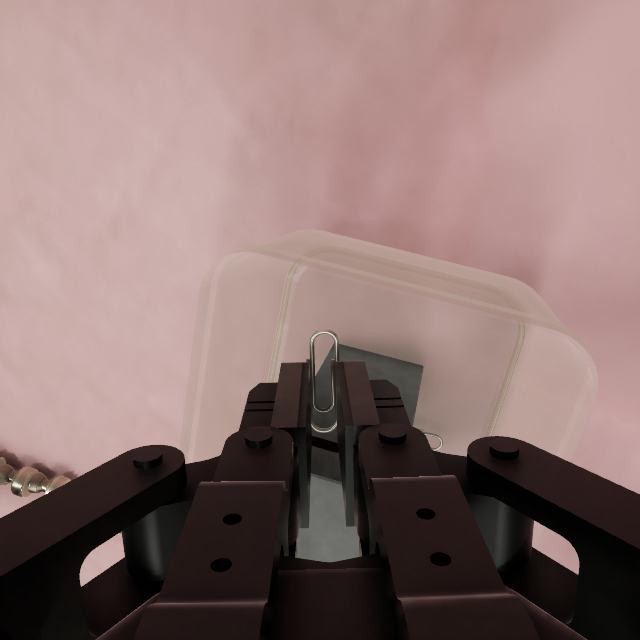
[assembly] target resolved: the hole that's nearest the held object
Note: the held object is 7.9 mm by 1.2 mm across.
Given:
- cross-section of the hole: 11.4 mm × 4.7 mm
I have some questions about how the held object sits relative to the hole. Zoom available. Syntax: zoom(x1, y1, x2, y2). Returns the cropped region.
zoom(220, 310, 450, 540)
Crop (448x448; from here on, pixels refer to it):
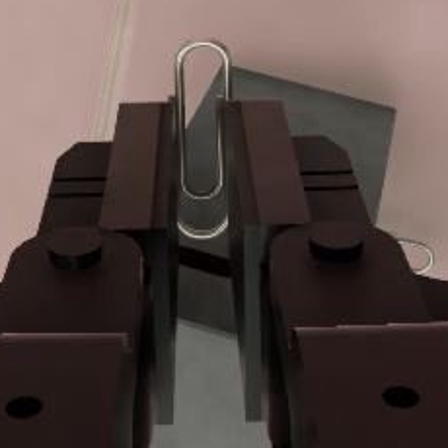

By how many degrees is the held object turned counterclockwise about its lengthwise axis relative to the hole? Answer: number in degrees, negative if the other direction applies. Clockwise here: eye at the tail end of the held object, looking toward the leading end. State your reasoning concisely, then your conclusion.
Across its leading end, its midline runs from [179, 240] to [226, 237]
Matched to the hole, that would run from [180, 236] to [226, 241]
So it's rolled about 16° counterclockwise
Answer: 16

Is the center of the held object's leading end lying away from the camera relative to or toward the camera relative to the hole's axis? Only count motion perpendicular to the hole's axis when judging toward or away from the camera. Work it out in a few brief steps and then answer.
Leading end at [203, 238], hole at [193, 258]
Gap along the axis ≈ 6.4 mm
Pushed straight in, it lands at [194, 280]
Its miss has a component of 21.2 px toward the camera
Scale that way ≈ 4.07 px/mm
Offset = 21.2 / 4.07 = 5.2 mm
Answer: toward

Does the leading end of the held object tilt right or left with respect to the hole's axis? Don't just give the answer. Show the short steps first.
Leading end at [203, 238]
20 mm back along its center line: [200, 100]
If it were straight, that would be at [233, 101]
The difference has a component of 32.2 px left
At about 8.11 px/mm, that's 32.2 / 8.11 = 4.0 mm
Its tail end leans asin(4.0 / 20) = 12° that way, so its leading end points right
Answer: right

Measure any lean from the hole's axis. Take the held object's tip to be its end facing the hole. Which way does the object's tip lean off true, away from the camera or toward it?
Away

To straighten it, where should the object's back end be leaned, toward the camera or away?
It should be leaned away from the camera.

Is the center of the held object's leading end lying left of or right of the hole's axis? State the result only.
right

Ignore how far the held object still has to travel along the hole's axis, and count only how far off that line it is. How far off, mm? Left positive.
-0.7 mm

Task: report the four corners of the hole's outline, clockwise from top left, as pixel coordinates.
[157, 239], [237, 261], [231, 279], [149, 255]

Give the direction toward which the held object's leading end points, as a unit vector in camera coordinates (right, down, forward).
[0.02, 0.92, 0.39]
